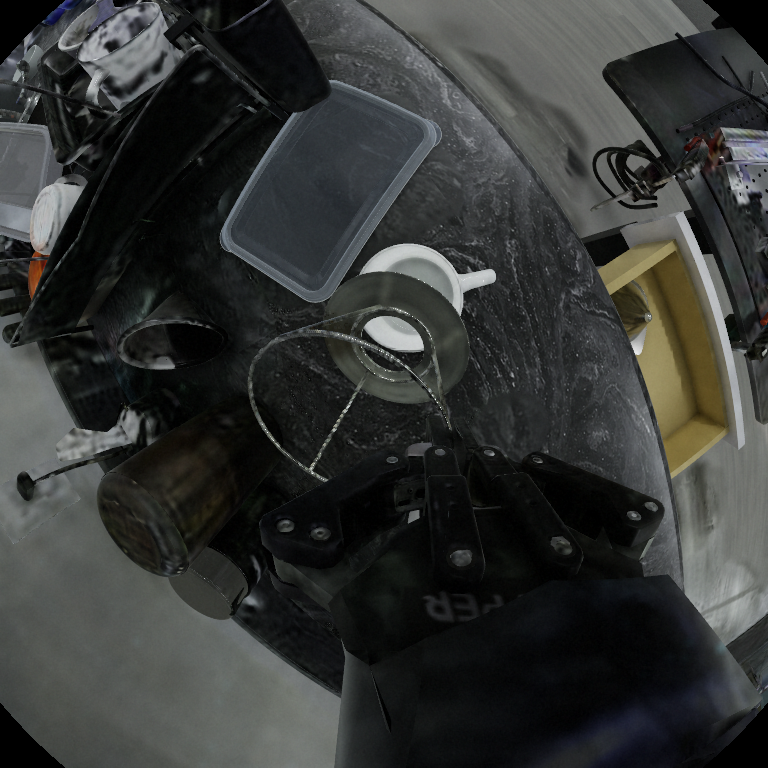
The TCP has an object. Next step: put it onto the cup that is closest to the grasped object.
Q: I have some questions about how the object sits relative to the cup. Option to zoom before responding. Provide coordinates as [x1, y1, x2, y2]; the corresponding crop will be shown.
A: [250, 210, 530, 490]
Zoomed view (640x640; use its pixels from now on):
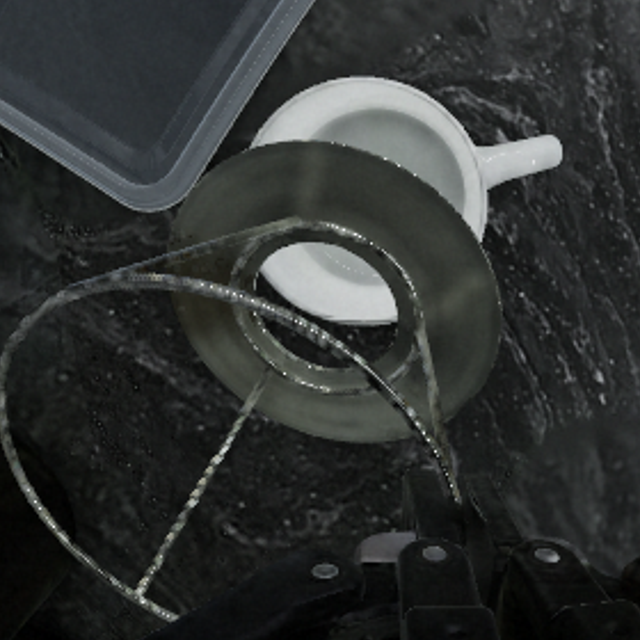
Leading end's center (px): (325, 306)
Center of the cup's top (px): (360, 201)
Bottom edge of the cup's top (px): (359, 326)
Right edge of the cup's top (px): (488, 205)
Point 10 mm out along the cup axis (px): (358, 202)
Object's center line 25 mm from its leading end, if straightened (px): (313, 323)
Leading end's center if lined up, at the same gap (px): (353, 204)
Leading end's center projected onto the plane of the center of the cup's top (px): (335, 292)

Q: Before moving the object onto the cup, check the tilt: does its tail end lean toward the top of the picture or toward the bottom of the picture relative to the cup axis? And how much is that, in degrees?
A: 22.4 degrees down

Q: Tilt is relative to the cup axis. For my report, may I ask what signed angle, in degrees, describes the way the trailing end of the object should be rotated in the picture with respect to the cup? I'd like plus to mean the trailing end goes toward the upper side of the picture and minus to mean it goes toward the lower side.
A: +22.4°

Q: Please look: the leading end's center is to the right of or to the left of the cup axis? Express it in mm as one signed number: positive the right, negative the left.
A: -8

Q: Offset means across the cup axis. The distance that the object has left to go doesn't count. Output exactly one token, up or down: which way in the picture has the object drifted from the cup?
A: down

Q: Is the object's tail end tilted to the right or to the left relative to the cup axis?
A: Left
